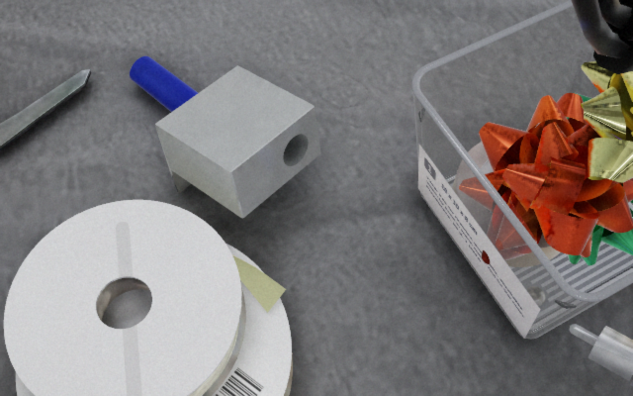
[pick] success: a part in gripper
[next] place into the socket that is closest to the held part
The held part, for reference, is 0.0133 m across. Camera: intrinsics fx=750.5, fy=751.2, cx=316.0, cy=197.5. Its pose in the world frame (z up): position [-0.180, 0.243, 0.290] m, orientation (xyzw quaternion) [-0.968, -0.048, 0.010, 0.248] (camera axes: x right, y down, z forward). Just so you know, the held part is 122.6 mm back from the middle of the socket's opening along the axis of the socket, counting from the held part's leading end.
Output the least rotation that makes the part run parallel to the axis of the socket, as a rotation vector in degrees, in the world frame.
[-2, -4, -4]
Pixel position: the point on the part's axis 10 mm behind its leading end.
(600, 343)
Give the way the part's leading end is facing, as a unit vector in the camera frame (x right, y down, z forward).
[-0.78, -0.44, 0.44]
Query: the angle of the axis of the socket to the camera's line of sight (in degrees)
55
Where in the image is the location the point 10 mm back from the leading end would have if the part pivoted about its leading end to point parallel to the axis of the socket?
(600, 344)
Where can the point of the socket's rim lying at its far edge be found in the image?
(304, 155)
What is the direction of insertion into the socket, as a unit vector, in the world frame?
[-0.79, 0.57, -0.25]
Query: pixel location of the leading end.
(569, 326)
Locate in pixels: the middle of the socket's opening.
(295, 150)
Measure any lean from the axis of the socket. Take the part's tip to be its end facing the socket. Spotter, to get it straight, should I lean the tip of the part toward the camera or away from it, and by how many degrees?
Away from the camera, 6°
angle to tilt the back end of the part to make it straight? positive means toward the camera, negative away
+6°
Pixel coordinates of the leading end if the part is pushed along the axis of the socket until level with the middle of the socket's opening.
(286, 158)
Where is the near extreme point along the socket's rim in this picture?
(287, 144)
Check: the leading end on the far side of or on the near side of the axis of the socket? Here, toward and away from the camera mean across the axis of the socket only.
near side
